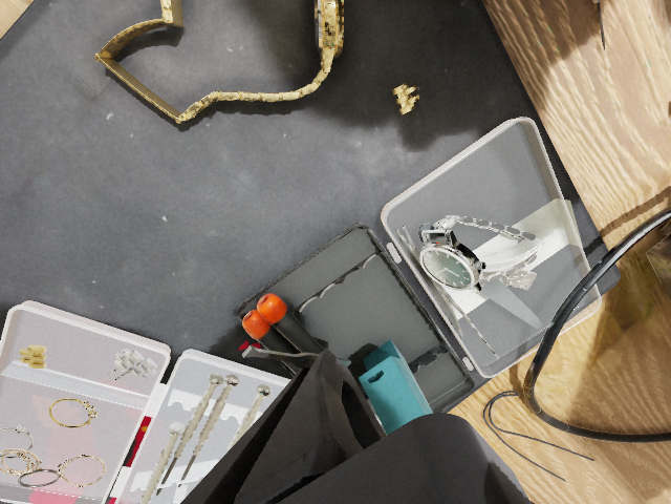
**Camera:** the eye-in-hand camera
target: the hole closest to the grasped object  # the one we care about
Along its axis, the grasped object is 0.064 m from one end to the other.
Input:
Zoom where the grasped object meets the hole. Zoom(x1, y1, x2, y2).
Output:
zoom(300, 320, 410, 430)
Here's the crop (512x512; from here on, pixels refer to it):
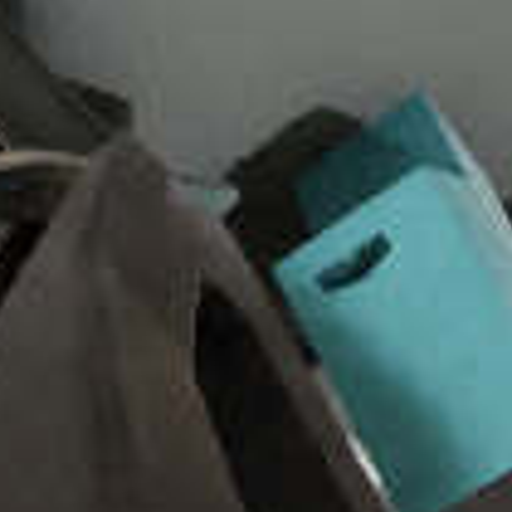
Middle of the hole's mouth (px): (355, 266)
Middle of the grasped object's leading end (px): (215, 216)
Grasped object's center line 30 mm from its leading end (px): (46, 190)
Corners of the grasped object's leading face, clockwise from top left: (236, 185), (244, 195), (194, 247), (186, 237)
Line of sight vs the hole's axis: 21.1 degrees
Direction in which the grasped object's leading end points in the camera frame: [0.46, 0.34, 0.82]
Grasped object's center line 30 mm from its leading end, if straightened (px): (48, 185)
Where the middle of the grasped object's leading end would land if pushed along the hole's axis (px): (282, 228)
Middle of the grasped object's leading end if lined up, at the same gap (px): (292, 257)
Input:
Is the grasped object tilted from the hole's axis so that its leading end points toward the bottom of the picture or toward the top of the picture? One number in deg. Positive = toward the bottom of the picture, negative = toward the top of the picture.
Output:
-0.7
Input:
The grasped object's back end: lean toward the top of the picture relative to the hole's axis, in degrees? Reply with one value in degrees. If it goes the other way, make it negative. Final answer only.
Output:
-0.7
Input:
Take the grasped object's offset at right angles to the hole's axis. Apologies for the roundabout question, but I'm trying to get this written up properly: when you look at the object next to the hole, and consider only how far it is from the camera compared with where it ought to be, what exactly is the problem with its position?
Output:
It's too far from the camera
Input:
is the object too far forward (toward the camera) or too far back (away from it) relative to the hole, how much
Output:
too far back, 8.2 mm
